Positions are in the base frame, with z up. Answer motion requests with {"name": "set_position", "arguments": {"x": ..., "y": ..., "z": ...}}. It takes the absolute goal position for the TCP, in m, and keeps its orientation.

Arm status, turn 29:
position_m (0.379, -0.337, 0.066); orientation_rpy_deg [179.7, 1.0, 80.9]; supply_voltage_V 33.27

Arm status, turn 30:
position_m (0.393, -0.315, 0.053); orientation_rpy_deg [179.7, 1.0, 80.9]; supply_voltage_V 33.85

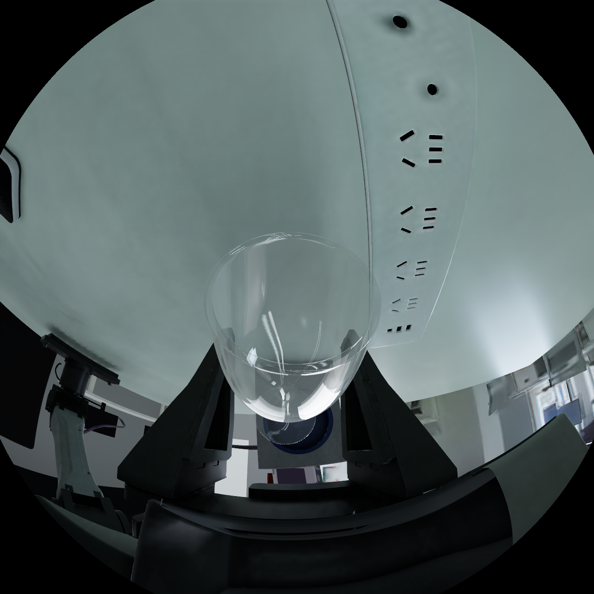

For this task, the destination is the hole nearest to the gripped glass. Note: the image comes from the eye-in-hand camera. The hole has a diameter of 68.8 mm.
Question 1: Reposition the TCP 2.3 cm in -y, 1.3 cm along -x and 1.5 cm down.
{"name": "set_position", "arguments": {"x": 0.380, "y": -0.338, "z": 0.038}}
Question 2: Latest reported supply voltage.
33.85 V
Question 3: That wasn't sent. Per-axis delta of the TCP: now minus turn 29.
(0.014, 0.022, -0.013)
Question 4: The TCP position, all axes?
(0.393, -0.315, 0.053)
